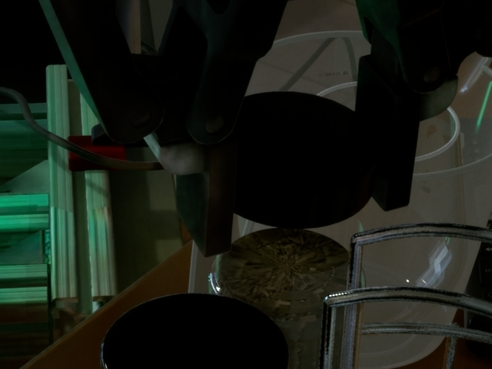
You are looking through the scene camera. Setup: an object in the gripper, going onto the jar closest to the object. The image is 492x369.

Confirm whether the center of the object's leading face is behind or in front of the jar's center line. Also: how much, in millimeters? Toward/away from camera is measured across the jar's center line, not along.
behind, 1.6 mm
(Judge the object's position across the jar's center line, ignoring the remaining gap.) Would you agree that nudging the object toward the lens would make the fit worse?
No
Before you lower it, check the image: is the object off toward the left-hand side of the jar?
Yes
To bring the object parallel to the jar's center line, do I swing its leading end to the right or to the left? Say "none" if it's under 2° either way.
right
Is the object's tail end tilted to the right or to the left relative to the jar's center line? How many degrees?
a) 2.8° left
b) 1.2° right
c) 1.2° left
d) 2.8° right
d
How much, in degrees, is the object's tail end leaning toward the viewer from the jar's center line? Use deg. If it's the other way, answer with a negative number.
+3.3
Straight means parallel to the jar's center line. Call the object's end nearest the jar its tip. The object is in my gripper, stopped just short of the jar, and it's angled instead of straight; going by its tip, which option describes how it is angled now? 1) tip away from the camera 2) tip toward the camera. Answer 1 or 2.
1
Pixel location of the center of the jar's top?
x=288, y=266
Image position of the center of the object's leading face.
x=288, y=175
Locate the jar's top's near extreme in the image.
x=285, y=308
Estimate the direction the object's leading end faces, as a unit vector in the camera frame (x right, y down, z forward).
[-0.08, 0.80, 0.60]
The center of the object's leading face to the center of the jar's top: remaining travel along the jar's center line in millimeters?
28.2 mm
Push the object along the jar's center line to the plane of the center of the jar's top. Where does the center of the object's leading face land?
x=283, y=262
